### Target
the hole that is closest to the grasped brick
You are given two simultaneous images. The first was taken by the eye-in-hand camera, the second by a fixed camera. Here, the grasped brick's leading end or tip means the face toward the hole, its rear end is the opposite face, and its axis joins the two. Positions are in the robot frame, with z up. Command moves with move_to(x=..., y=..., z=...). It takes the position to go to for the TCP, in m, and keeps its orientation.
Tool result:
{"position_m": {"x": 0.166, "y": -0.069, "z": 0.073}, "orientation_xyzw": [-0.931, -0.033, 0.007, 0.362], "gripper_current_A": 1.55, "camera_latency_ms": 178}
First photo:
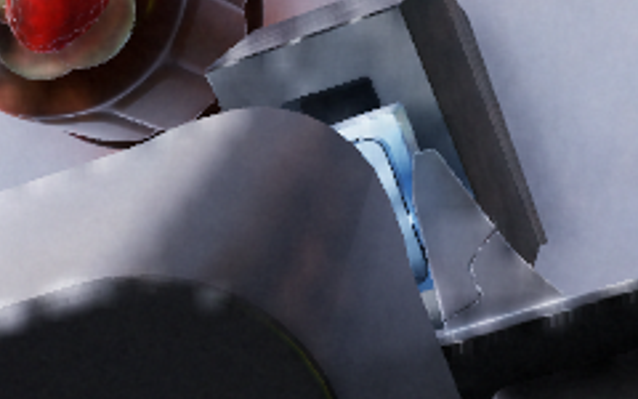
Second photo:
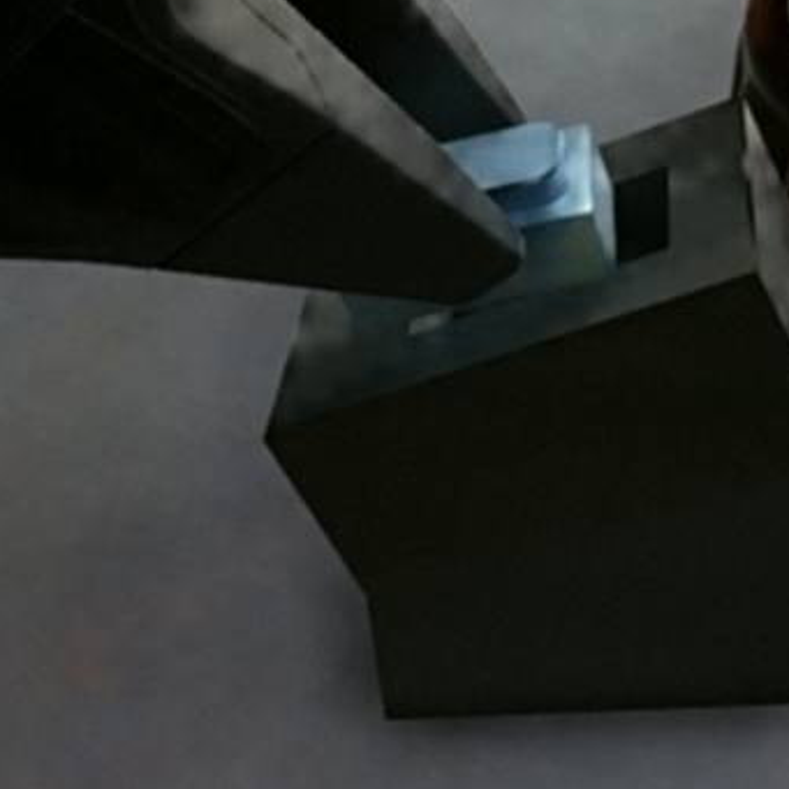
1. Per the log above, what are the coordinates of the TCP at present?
{"x": 0.166, "y": -0.069, "z": 0.073}
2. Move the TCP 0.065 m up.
move_to(x=0.166, y=-0.069, z=0.138)
